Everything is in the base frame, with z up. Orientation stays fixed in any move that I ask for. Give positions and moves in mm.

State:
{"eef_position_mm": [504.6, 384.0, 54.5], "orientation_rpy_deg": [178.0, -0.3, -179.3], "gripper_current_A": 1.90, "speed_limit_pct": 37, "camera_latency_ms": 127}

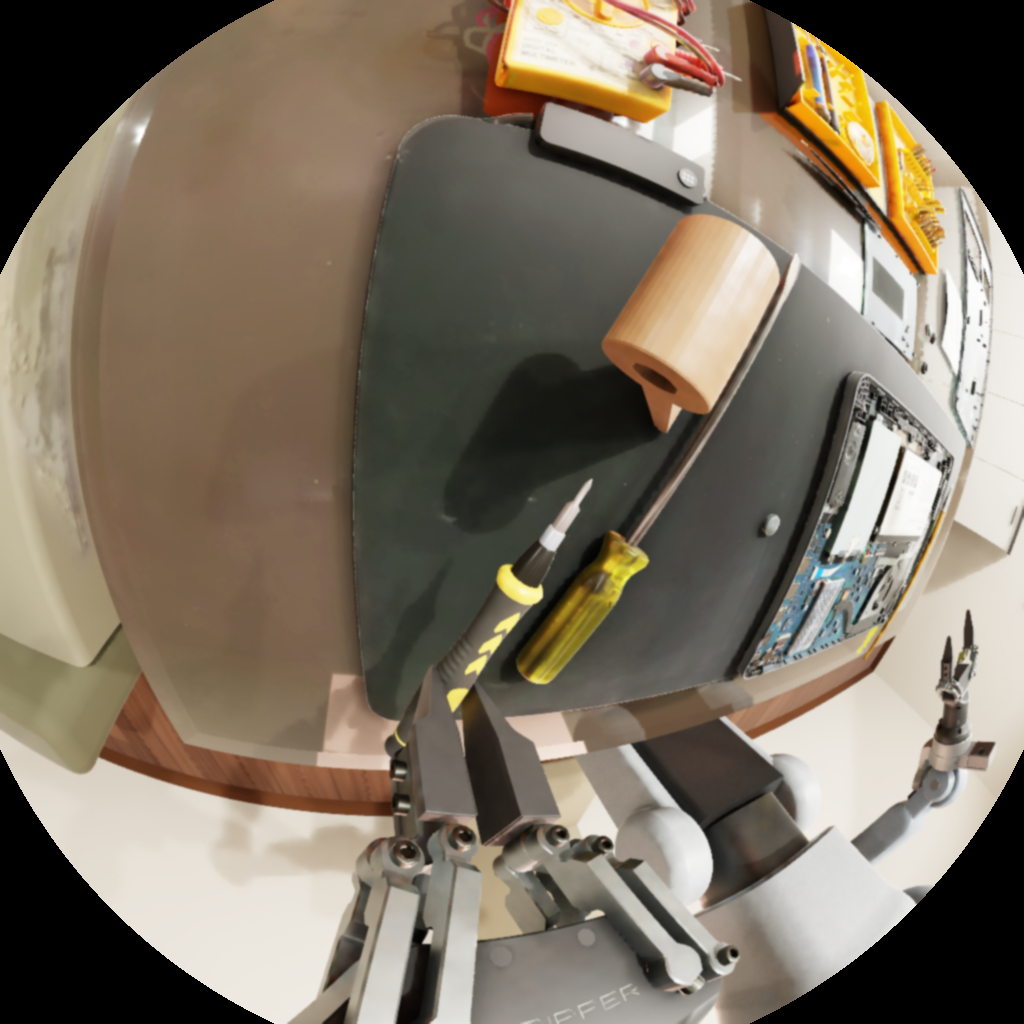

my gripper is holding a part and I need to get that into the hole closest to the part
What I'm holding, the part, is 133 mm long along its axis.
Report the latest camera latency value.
127 ms
